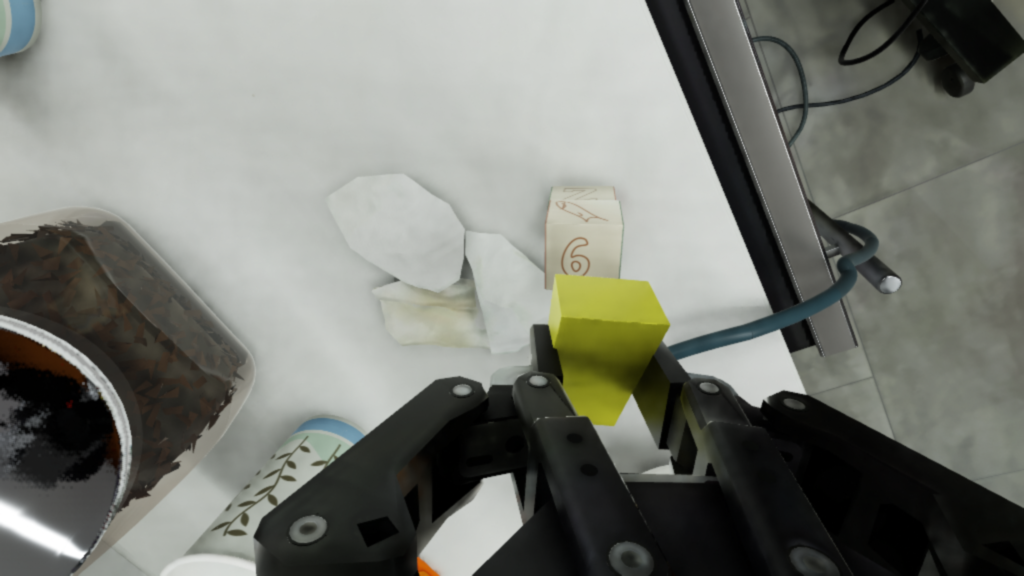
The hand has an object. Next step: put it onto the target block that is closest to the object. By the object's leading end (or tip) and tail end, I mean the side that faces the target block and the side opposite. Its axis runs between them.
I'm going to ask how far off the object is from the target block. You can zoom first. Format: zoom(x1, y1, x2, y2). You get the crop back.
zoom(400, 180, 730, 510)
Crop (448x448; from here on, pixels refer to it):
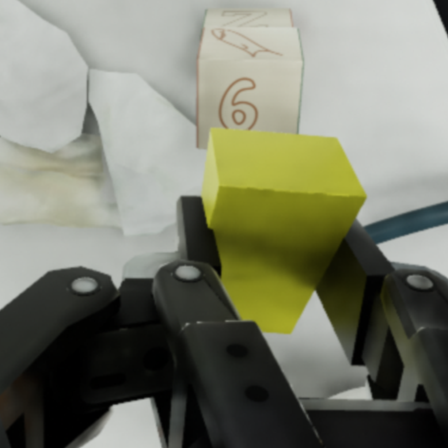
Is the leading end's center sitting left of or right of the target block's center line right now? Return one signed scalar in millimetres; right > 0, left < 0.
2.2
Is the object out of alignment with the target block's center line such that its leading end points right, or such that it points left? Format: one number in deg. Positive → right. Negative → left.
-7
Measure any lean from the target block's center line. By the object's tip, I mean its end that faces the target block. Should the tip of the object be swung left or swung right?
It should be swung right.
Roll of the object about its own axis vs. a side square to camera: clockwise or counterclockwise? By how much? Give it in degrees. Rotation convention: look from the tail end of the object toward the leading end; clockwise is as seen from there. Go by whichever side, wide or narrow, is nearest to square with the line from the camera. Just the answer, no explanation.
18° clockwise
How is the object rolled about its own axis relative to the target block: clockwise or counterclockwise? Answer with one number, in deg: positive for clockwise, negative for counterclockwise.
6
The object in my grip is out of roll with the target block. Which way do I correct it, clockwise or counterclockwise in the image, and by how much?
Counterclockwise, by 6°.
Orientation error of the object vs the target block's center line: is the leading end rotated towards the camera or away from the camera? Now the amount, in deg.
1° away
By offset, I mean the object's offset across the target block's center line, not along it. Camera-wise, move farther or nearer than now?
Nearer
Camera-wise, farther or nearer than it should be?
Farther
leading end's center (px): (253, 238)
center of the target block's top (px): (247, 107)
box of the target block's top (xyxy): [195, 58, 305, 154]
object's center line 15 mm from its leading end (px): (261, 276)
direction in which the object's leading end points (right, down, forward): [0.01, -0.47, 0.89]
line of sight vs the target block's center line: 25°
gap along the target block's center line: 41.3 mm
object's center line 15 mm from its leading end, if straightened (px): (253, 276)
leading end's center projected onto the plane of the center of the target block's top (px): (254, 158)
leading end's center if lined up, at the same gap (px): (246, 180)
